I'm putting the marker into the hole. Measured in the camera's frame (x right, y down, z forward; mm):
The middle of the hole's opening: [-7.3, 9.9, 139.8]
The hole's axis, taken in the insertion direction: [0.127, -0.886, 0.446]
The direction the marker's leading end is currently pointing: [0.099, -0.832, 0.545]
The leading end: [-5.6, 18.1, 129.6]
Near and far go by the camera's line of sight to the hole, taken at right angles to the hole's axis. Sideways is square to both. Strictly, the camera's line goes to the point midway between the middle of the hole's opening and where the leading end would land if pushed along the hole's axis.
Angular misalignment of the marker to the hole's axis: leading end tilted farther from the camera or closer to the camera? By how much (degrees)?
farther, 7°
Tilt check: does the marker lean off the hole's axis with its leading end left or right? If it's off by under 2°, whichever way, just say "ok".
ok
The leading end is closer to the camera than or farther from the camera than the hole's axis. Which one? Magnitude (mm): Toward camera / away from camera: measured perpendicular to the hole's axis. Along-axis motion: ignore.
closer, 5.8 mm
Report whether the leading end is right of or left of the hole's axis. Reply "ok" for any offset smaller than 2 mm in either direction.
right
